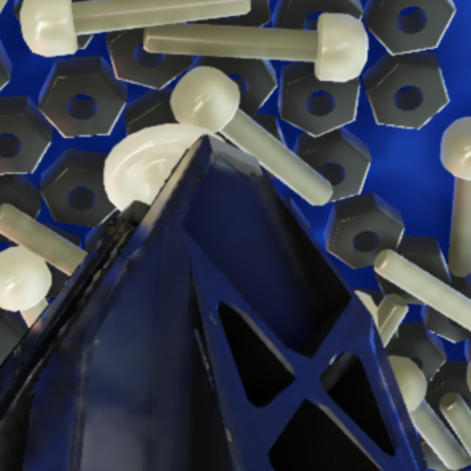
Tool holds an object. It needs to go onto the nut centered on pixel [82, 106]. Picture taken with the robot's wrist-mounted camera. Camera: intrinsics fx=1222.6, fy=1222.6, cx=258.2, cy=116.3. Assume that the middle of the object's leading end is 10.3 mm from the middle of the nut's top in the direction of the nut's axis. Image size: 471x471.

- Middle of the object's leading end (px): (168, 167)
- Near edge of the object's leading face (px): (174, 123)
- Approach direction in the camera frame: [-0.07, -0.55, 0.83]
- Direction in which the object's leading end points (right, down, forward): [-0.14, -0.73, 0.67]
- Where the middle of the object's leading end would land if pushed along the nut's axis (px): (167, 105)
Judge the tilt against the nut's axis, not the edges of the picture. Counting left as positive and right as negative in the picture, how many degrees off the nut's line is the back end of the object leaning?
-5°
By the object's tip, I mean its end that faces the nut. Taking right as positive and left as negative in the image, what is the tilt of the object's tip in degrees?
-5°
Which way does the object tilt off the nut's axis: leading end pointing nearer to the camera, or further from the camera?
Nearer
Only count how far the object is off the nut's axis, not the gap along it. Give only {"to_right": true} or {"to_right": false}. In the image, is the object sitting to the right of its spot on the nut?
{"to_right": true}
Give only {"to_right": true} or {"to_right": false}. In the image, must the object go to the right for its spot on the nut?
{"to_right": false}
